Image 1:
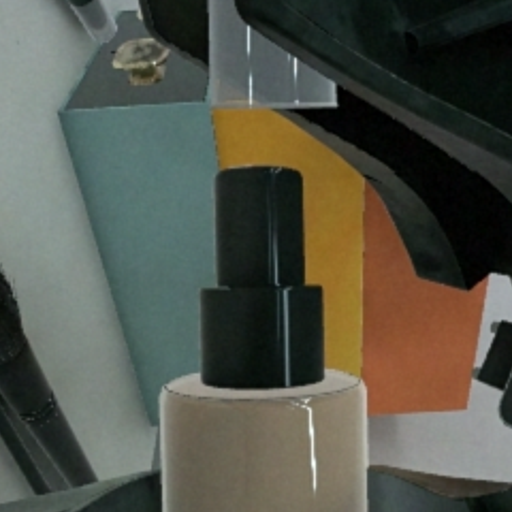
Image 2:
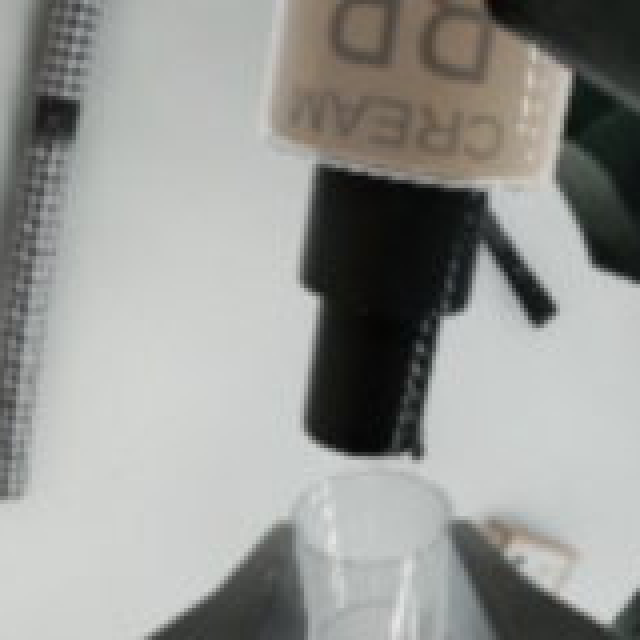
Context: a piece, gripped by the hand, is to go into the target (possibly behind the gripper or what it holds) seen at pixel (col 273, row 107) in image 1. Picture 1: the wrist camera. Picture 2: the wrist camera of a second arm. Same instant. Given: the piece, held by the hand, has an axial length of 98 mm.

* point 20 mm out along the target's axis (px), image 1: (275, 220)
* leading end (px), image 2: (359, 436)
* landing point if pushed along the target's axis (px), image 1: (256, 107)
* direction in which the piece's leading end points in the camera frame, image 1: [-0.02, -1.00, -0.04]
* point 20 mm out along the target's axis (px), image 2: (366, 388)
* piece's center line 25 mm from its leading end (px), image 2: (388, 259)
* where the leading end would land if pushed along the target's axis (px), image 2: (362, 501)
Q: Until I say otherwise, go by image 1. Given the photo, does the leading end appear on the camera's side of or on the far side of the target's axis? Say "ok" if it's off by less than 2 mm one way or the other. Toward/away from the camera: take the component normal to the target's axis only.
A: ok
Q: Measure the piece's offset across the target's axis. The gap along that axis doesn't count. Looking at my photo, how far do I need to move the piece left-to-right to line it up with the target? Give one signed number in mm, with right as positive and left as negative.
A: +3 mm
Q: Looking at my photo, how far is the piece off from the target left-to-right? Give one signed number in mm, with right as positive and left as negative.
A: -3 mm
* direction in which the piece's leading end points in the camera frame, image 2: [-0.16, 0.95, 0.27]
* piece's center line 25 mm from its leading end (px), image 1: (261, 310)
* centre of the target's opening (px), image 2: (372, 513)
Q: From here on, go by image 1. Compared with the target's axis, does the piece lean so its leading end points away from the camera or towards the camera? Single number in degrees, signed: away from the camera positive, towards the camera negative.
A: +14
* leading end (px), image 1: (257, 171)
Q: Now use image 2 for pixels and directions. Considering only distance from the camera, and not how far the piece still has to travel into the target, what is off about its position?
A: It is too far from the camera
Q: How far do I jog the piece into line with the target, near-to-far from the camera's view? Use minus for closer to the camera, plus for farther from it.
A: -3 mm
